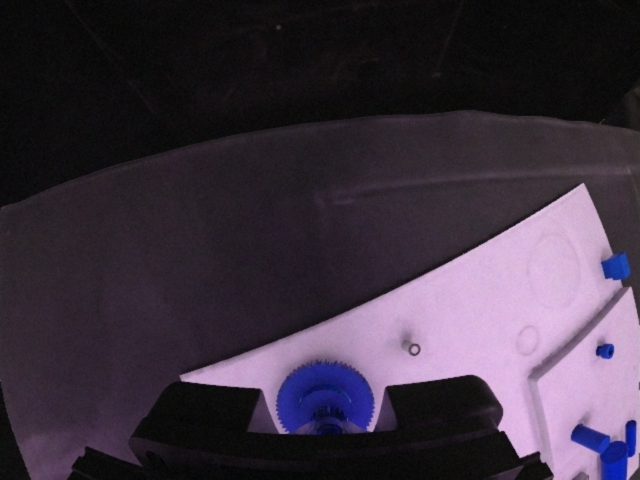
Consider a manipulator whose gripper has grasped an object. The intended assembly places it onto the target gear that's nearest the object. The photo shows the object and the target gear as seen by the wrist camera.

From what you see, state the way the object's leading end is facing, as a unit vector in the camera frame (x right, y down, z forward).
[0.01, 0.18, 0.98]

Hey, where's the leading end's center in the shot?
[328, 421]

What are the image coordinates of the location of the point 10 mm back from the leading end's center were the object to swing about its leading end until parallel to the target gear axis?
[329, 427]

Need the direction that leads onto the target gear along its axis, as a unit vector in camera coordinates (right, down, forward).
[0.02, 0.20, 0.98]

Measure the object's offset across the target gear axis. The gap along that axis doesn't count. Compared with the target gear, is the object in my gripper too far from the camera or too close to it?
It's too far from the camera.

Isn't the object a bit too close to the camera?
No

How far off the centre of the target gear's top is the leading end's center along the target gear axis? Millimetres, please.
2 mm

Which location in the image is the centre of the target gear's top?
[325, 414]

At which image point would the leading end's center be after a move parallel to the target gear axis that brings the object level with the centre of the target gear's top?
[328, 420]

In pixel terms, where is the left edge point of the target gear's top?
[296, 414]

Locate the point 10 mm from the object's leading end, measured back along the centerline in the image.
[329, 428]

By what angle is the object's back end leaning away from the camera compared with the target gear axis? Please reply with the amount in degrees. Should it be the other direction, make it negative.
1

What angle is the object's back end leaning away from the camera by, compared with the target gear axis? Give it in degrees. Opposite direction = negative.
1

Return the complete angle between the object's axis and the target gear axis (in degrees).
2
